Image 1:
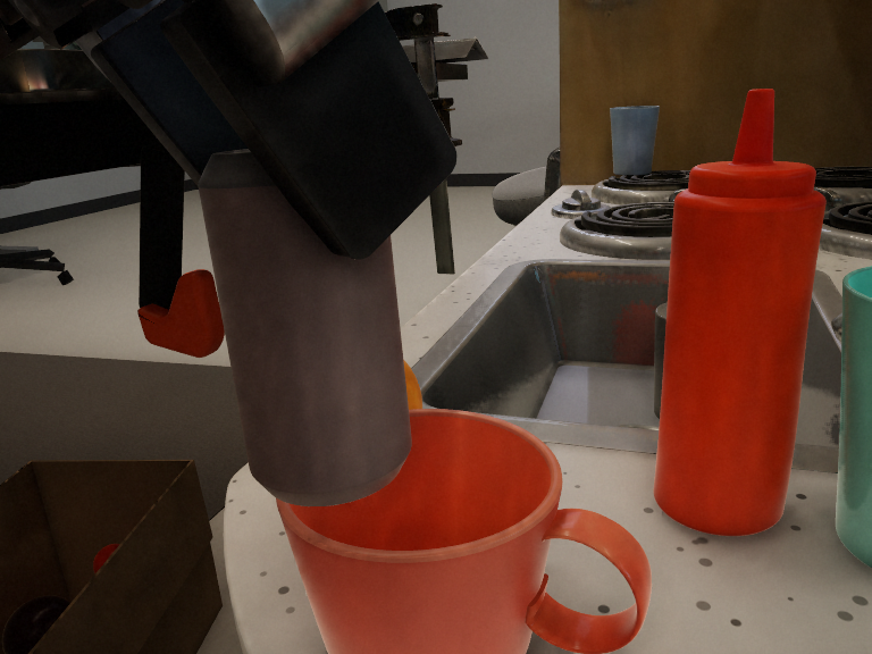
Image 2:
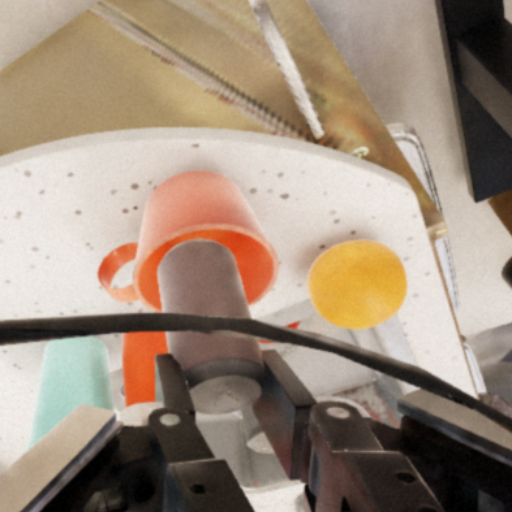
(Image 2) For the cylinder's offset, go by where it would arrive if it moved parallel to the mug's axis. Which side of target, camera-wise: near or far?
Near.
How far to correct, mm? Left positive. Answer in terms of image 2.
-2.8 mm
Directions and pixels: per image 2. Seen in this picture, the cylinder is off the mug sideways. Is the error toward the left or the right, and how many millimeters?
Toward the left, 2.8 mm
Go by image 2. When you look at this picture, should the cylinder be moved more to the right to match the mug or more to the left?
right
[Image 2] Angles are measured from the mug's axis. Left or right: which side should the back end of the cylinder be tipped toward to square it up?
Left
